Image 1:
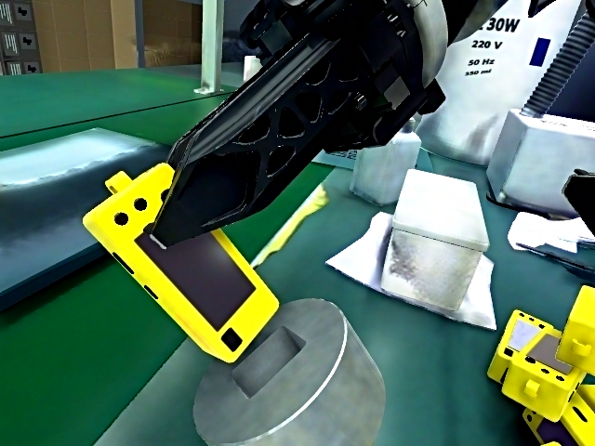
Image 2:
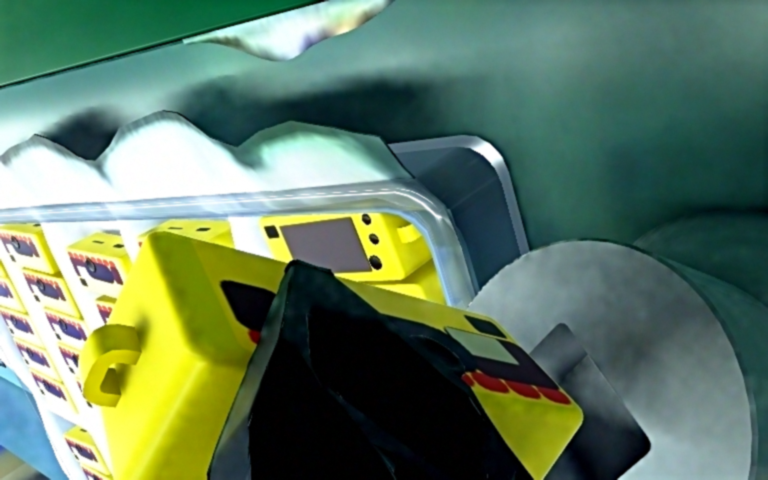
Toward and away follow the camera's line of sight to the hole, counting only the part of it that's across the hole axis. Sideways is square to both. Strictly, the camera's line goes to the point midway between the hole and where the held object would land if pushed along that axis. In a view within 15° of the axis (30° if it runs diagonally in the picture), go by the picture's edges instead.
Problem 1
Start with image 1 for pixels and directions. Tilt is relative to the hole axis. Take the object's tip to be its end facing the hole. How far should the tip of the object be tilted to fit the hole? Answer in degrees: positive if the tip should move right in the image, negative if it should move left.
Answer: -3°
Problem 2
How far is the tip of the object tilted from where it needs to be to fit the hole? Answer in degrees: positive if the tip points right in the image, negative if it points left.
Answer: +3°
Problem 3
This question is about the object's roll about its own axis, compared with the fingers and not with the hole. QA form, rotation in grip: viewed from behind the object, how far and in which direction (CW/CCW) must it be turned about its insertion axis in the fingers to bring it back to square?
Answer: 14° CW
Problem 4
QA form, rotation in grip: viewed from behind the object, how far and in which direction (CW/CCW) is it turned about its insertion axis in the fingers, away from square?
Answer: 14° CCW
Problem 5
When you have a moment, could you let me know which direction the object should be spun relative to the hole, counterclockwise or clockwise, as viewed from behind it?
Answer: Clockwise
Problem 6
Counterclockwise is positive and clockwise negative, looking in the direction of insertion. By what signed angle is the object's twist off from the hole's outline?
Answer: +12°
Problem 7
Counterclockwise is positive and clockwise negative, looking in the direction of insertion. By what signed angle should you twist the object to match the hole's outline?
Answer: -12°
